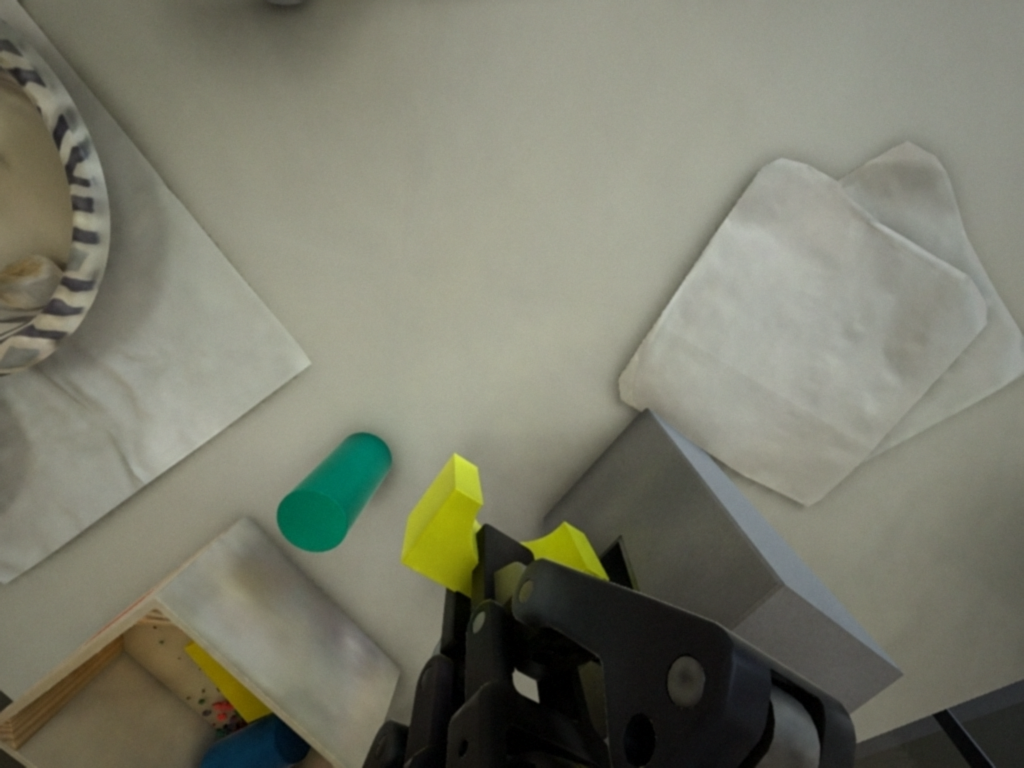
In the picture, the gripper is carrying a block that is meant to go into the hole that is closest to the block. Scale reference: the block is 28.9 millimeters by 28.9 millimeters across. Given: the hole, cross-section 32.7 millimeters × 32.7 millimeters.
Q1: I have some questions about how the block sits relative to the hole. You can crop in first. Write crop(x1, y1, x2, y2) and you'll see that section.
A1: crop(390, 400, 700, 710)
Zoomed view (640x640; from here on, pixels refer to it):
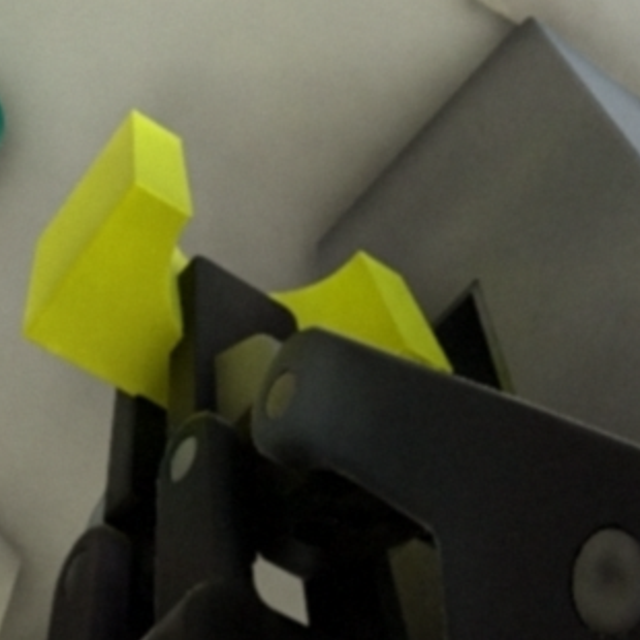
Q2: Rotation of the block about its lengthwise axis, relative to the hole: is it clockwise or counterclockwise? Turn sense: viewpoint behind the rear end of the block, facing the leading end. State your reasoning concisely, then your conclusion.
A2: Across its leading end, its midline runs from (325, 446) to (424, 319)
Matched to the hole, that would run from (323, 436) to (428, 328)
So it's rolled about 9° counterclockwise
Answer: counterclockwise
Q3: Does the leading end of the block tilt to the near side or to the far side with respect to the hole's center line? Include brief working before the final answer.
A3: Leading end at (374, 383)
50 mm back along its center line: (136, 244)
If it were straight, that would be at (141, 223)
The difference has a component of 5.3 px to the near side
At about 1.23 px/mm, that's 5.3 / 1.23 = 4.3 mm
Its rear end leans asin(4.3 / 50) = 5° that way, so its leading end points to the far side
Answer: far side
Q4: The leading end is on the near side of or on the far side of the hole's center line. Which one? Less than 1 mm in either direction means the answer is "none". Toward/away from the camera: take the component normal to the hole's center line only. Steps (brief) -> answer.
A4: Leading end at (374, 383), hole at (425, 417)
Gap along the axis ≈ 6.7 mm
Pushed straight in, it lands at (404, 403)
Its miss has a component of 25.2 px to the far side
Scale that way ≈ 3.16 px/mm
Offset = 25.2 / 3.16 = 8.0 mm
Answer: far side
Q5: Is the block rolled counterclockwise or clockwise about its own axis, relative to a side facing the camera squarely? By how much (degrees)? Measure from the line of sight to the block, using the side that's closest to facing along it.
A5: clockwise, 24 degrees
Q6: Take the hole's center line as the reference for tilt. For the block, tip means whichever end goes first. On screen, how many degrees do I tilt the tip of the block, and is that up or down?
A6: 4°, down
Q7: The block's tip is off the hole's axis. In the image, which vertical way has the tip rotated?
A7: Up
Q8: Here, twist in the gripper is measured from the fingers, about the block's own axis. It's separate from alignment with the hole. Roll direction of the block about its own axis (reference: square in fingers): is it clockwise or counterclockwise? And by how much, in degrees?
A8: counterclockwise, 8 degrees
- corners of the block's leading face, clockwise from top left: (399, 274), (454, 372), (344, 511), (308, 392)
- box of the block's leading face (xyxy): [308, 274, 454, 511]
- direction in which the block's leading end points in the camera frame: [0.80, 0.55, 0.23]
